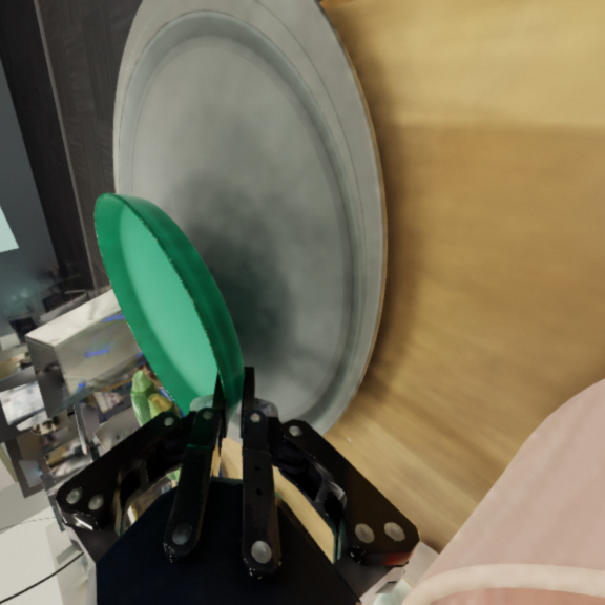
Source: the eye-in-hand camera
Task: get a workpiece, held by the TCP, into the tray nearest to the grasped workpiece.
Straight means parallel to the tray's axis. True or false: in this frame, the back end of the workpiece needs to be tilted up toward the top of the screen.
True

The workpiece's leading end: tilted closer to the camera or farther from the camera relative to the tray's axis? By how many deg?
closer, 2.8°

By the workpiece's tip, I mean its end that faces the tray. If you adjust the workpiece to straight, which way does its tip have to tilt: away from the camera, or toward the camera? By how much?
Away from the camera, 2.8 degrees

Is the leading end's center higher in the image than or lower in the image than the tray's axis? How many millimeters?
lower, 27 mm

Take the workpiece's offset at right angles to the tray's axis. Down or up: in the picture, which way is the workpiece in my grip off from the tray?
down

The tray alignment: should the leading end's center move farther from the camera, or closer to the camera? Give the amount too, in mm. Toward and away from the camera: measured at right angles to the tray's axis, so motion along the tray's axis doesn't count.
farther, 16 mm

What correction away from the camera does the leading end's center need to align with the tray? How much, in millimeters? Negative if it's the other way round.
16
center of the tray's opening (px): (188, 269)
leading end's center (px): (174, 308)
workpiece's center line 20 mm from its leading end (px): (151, 319)
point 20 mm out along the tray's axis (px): (167, 275)
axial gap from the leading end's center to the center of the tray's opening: 29 mm
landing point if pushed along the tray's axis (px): (206, 297)
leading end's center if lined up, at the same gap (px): (157, 278)
